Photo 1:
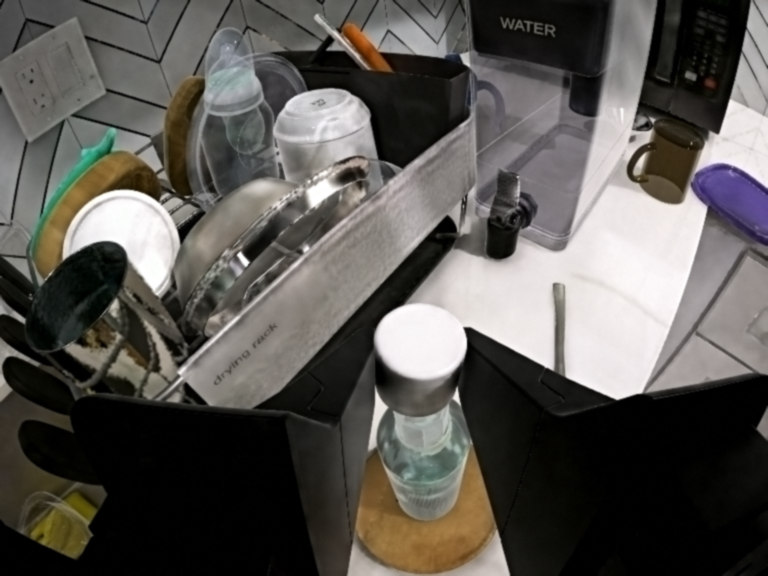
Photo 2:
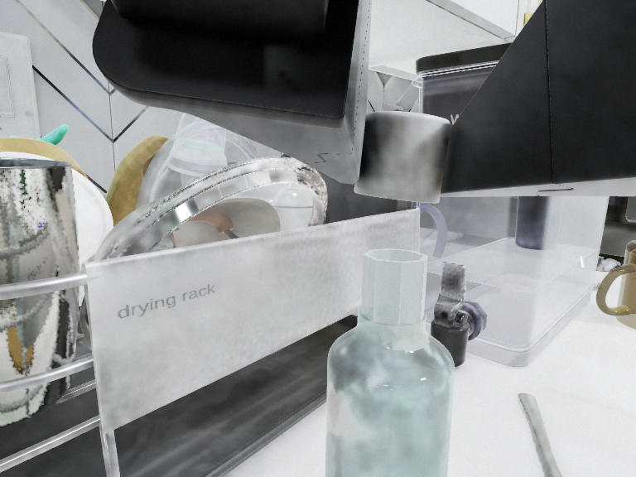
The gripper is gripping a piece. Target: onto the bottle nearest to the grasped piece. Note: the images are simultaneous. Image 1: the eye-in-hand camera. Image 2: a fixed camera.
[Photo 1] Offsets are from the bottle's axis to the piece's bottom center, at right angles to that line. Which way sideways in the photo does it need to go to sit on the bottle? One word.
right

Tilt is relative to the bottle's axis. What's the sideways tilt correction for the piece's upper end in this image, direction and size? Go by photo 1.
Left, 6°

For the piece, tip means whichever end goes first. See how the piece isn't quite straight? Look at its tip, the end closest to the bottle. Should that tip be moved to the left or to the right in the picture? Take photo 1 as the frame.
Right
